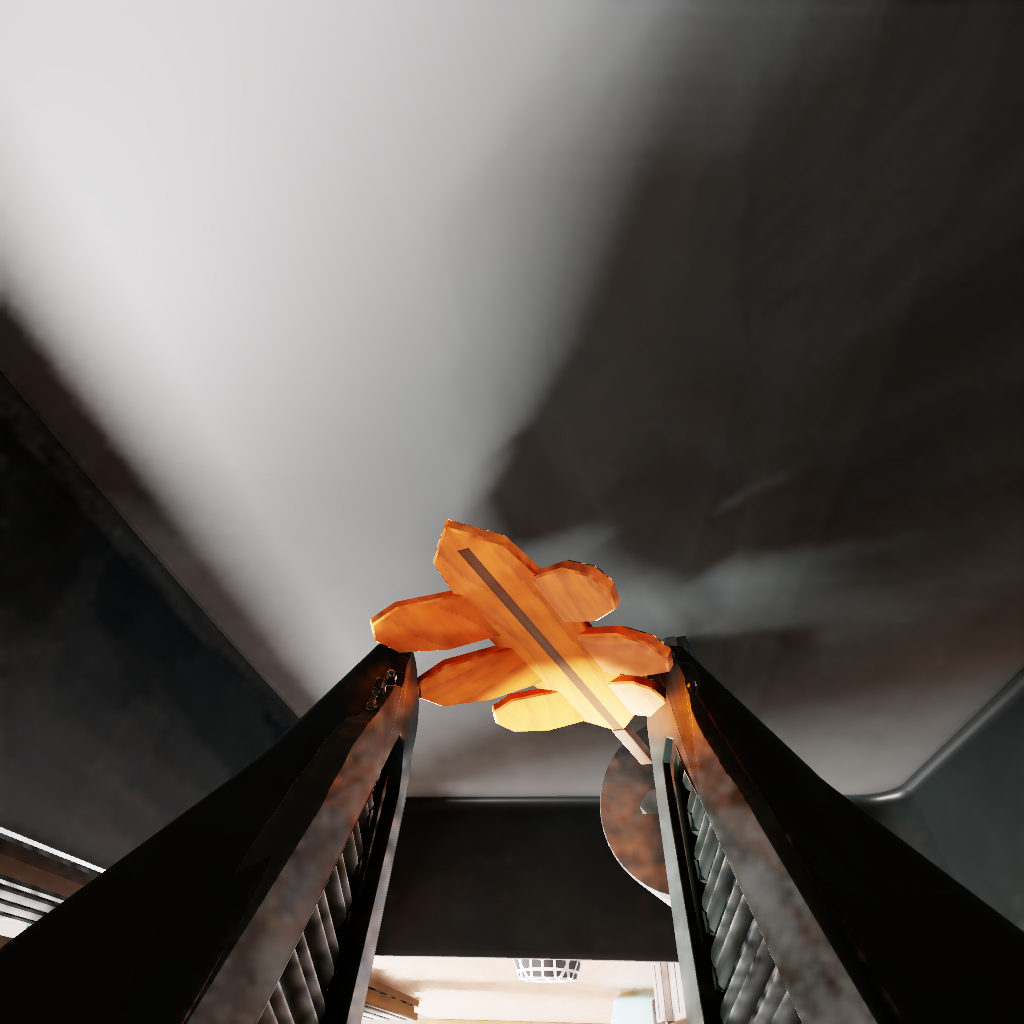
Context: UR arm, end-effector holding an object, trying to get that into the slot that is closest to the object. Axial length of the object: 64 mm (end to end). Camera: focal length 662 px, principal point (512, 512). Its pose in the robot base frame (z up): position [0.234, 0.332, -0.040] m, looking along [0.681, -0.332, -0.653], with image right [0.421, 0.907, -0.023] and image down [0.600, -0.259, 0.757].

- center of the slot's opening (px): (681, 800)
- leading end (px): (647, 759)
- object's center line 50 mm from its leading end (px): (507, 595)
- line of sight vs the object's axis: 30°
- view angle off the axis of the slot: 20°
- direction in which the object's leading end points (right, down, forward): [0.48, 0.64, 0.60]
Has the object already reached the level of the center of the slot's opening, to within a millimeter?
no
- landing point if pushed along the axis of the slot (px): (655, 768)
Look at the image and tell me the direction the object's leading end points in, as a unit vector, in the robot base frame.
[0.99, 0.07, 0.08]
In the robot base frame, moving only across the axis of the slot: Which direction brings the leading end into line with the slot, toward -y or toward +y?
+y
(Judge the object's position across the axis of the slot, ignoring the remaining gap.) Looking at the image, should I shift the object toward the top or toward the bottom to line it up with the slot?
Shift it toward the bottom of the image.
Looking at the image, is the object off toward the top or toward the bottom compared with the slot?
It's off toward the top of the image.
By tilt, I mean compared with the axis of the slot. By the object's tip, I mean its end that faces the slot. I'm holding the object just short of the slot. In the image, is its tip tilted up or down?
Down
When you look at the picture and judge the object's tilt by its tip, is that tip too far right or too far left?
The tip is too far right.
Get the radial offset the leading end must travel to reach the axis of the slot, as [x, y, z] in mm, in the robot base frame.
[0.0, 3.9, 5.8]
